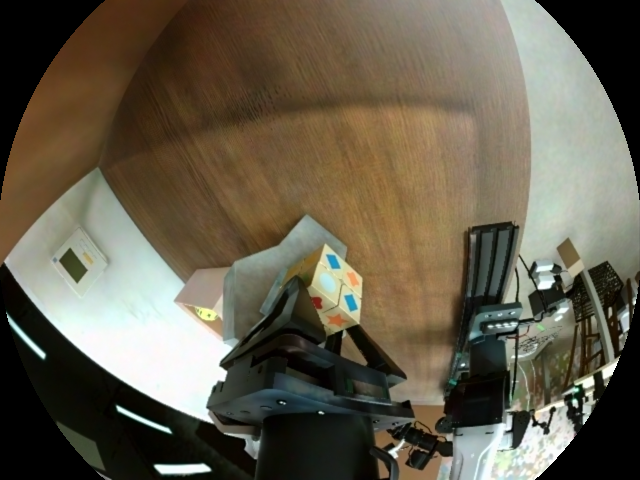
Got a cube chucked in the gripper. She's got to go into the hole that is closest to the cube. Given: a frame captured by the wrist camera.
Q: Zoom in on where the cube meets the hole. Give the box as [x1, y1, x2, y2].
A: [240, 210, 390, 360]
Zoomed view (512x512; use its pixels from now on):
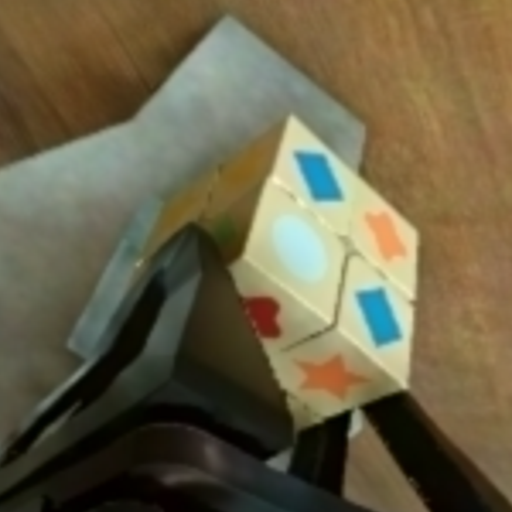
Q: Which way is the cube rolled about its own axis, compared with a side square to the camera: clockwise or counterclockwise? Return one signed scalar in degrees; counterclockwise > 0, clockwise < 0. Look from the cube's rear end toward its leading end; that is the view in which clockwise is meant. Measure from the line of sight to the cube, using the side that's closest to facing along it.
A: +33
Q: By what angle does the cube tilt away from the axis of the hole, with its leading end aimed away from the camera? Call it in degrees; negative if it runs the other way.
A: -13
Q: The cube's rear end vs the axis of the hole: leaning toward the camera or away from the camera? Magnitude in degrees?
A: 13° away
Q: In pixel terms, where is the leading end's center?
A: [205, 322]
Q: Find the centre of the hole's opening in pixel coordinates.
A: [187, 317]
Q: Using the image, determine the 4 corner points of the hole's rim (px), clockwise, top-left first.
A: [149, 191], [289, 290], [230, 446], [64, 345]
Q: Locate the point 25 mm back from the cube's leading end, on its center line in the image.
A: [271, 287]
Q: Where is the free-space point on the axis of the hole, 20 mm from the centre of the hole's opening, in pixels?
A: [226, 298]
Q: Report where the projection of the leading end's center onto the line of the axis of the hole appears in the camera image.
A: [203, 309]
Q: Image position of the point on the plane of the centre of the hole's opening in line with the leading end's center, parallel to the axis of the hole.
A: [189, 329]
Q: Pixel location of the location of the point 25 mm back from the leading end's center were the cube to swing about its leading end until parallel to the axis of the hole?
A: [258, 297]
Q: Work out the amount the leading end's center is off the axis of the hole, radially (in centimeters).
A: 0.36
